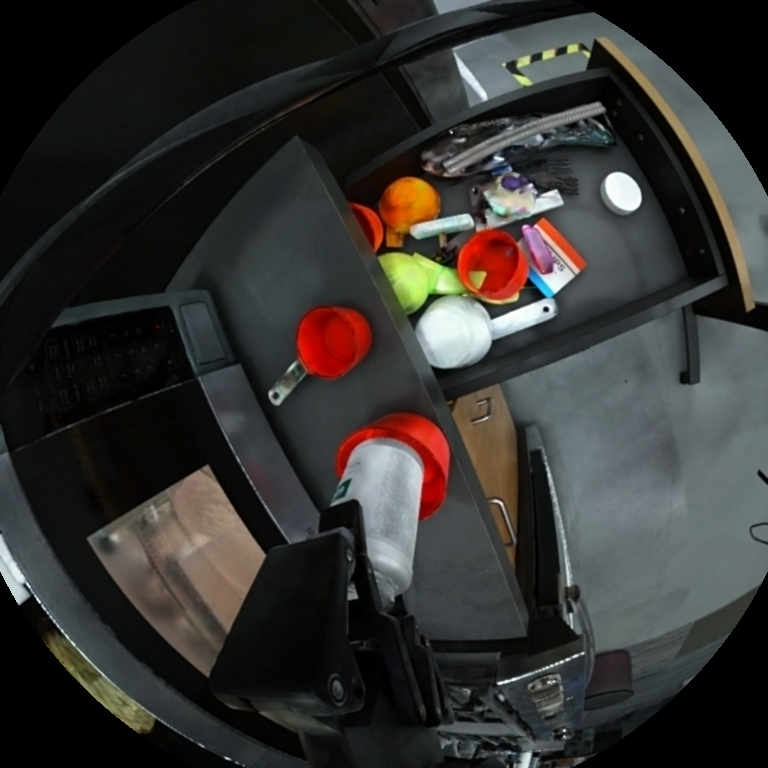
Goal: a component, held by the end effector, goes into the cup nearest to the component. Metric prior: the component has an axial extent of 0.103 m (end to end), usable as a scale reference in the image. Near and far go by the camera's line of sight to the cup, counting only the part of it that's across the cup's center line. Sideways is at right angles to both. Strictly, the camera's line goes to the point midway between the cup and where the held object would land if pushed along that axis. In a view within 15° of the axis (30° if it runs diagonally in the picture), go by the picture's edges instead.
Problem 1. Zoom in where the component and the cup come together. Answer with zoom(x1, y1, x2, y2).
zoom(170, 250, 570, 650)
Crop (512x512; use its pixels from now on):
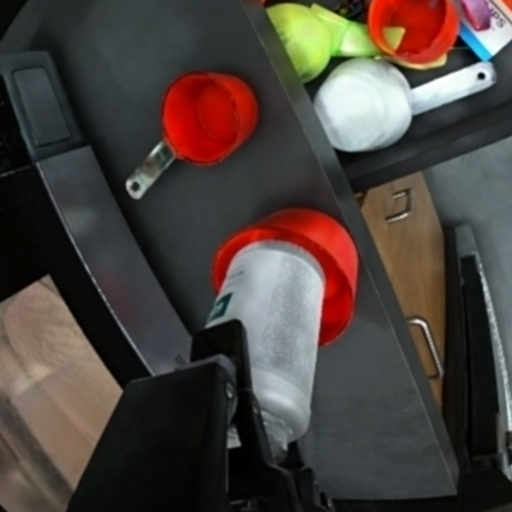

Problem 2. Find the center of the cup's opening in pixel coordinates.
(277, 294)

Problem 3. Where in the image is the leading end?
(277, 275)

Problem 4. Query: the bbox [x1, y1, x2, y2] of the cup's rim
[214, 229, 350, 348]

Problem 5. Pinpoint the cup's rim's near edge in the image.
(313, 244)

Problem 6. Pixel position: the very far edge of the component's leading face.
(259, 301)

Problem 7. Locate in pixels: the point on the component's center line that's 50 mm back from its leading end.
(259, 345)

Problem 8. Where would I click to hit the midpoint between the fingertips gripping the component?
(245, 365)

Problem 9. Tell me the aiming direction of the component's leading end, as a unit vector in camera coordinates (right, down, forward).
[0.17, -0.42, 0.89]

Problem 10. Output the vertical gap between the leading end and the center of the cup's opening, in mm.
12.5 mm

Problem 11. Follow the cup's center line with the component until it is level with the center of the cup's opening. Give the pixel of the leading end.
(285, 264)

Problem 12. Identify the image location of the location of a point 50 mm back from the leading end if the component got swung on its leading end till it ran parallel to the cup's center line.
(236, 330)

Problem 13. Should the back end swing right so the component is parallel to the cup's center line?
no

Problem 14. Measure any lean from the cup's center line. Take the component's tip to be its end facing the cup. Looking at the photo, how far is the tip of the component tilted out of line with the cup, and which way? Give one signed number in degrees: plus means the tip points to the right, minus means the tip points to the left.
-14°

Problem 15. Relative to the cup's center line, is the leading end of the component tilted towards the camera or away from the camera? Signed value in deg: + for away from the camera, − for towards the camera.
-1

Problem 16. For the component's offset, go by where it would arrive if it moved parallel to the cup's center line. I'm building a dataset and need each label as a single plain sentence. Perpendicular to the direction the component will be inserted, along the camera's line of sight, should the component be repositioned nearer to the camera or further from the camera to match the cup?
It should be repositioned further from the camera.

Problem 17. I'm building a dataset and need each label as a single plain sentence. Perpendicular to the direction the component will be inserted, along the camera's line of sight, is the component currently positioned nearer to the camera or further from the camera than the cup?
It is positioned nearer to the camera.
